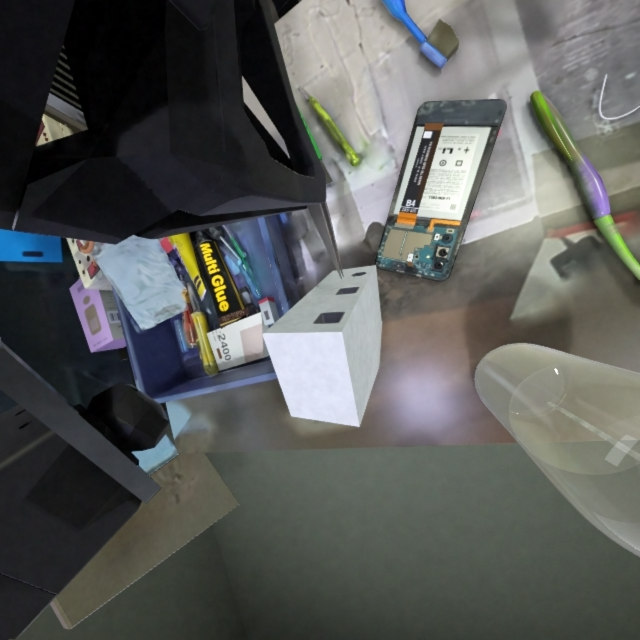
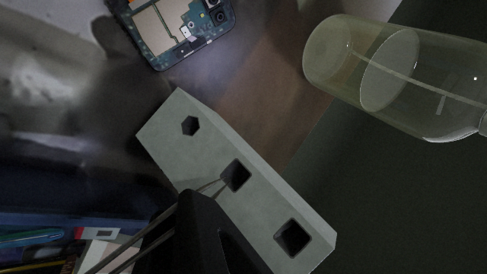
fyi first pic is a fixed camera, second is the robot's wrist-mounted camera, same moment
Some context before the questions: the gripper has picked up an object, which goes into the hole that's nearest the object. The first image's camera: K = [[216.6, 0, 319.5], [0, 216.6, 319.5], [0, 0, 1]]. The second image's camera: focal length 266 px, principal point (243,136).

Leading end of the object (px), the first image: (342,278)
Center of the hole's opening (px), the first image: (347,290)
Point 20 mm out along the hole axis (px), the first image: (343,262)
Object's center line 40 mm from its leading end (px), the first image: (321,218)
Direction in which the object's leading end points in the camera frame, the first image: [0.35, 0.73, 0.58]
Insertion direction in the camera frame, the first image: [0.20, 0.90, 0.40]
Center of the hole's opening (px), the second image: (235,175)
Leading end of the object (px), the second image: (228,178)
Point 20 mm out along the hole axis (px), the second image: (220,172)
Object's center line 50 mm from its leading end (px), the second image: (190,206)
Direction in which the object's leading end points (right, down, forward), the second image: [0.20, -0.03, 0.98]
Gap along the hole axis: 9.8 mm
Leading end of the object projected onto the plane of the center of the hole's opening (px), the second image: (235,179)
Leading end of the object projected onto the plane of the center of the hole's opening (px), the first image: (344,291)

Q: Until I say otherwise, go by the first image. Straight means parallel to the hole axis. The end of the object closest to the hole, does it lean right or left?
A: It leans right.

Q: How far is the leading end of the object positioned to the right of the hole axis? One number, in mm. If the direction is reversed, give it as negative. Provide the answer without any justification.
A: -2.1

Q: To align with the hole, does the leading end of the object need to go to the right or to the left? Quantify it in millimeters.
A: Right, 2.1 mm

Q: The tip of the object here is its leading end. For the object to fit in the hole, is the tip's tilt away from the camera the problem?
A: Yes

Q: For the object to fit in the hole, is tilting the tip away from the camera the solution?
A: No

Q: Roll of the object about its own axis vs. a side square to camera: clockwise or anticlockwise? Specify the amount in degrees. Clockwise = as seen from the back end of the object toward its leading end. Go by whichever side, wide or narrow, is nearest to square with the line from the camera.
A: Unclear from this view: somewhere between 62.0° clockwise and 22.0° clockwise. I'd look again from closer, or from another side.

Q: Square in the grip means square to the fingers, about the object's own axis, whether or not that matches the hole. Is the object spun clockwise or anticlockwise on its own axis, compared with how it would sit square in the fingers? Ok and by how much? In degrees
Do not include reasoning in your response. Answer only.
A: Clockwise, 2.4°

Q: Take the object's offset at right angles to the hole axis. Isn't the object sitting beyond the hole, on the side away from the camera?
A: No

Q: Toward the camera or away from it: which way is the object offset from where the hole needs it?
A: Toward

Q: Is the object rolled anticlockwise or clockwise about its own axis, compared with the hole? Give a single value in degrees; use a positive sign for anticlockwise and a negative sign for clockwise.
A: -12.4
